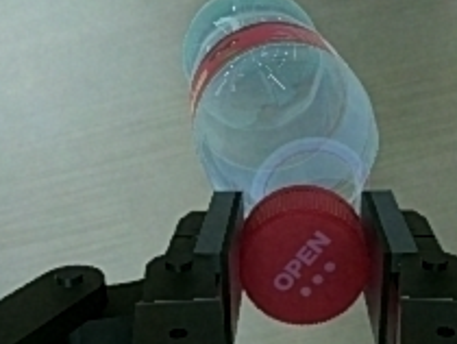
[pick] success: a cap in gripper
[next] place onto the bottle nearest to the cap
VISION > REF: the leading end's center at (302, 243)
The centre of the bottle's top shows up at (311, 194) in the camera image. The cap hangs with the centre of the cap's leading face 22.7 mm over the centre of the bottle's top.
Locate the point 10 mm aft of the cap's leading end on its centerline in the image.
(303, 261)

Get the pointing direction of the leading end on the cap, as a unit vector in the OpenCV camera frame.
[0.02, -0.29, 0.96]

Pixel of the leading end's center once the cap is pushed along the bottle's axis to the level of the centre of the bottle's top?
(286, 196)

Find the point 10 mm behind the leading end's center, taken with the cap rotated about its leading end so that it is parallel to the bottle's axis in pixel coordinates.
(311, 267)

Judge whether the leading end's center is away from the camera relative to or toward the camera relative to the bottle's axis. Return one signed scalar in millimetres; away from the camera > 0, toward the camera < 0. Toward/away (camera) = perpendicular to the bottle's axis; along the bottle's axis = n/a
-2.3

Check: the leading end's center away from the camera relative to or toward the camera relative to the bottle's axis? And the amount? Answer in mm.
2.3 mm toward

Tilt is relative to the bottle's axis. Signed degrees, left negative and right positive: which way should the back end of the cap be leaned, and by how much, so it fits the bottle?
+7°

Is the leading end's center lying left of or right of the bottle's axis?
left

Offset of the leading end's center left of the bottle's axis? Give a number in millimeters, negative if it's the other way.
6.4

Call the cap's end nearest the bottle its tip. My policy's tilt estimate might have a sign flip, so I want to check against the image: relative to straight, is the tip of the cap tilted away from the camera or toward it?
The tip is tilted away from the camera.
